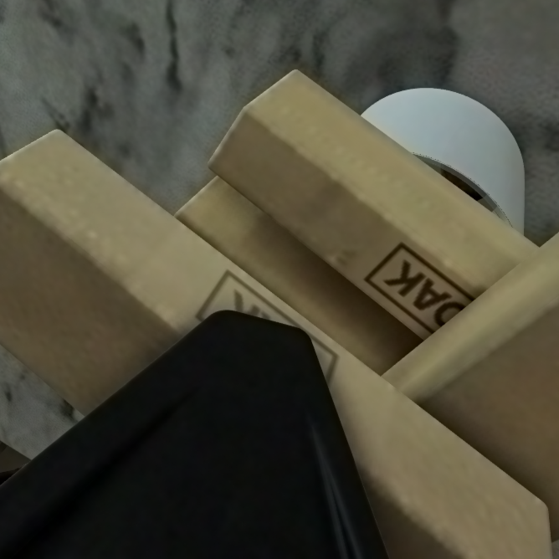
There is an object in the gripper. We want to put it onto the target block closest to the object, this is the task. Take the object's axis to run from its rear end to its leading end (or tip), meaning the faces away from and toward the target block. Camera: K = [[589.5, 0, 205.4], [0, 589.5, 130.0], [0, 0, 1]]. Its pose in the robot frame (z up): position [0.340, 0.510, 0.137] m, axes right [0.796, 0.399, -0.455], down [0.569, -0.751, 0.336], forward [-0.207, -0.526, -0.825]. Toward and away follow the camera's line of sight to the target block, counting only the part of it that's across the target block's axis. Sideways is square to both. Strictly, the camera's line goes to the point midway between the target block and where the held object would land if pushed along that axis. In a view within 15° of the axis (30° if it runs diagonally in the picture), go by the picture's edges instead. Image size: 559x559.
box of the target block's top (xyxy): [202, 103, 486, 342]
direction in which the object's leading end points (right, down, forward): [0.41, -0.35, 0.84]
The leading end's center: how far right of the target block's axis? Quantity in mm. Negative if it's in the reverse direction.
-1.5
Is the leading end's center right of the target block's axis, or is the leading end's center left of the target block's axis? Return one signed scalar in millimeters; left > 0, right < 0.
1.5
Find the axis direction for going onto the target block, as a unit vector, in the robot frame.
[0.00, 0.00, -1.00]
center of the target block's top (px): (332, 223)
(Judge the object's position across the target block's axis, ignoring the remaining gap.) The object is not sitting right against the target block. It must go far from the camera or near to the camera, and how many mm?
Near to the camera, by 12.0 mm.
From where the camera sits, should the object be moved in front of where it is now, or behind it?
in front
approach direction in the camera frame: [0.45, -0.34, 0.82]
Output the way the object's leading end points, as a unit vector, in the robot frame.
[-0.05, -0.01, -1.00]
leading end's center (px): (240, 352)
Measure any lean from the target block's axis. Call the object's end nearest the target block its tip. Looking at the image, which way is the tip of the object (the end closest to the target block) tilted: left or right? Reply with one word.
left
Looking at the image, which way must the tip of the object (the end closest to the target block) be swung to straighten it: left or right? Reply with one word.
right
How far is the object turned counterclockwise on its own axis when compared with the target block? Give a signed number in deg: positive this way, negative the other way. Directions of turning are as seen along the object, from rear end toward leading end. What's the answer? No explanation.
0
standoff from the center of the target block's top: 21.3 mm
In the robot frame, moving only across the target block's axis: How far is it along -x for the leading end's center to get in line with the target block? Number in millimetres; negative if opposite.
-0.5
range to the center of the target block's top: 9.5 cm
